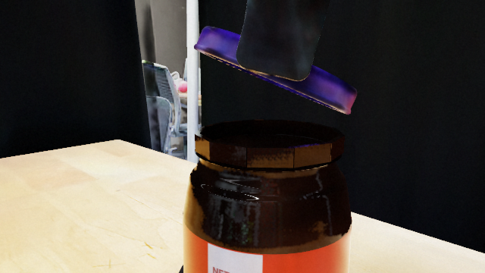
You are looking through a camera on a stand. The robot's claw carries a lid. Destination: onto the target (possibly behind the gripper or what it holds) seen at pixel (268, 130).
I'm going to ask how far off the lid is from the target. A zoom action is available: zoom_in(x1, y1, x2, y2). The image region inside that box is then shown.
zoom_in(140, 0, 400, 260)
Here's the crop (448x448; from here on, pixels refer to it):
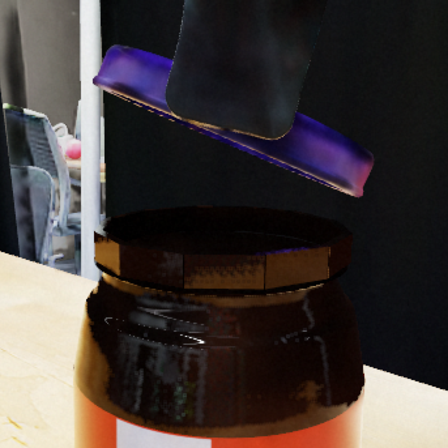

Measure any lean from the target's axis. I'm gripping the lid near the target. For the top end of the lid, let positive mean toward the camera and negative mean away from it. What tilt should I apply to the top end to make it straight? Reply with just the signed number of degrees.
4

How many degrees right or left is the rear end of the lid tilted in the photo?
22° right.

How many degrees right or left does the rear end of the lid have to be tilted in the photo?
22° left.

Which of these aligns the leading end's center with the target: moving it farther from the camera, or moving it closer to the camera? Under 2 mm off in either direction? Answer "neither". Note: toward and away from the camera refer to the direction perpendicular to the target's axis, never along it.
neither
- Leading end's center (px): [225, 141]
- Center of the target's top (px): [221, 225]
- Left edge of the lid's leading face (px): [94, 85]
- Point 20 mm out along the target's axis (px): [223, 141]
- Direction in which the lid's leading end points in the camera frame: [-0.39, 0.91, 0.15]
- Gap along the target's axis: 20 mm
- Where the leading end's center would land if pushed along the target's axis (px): [223, 224]
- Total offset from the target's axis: 1 mm
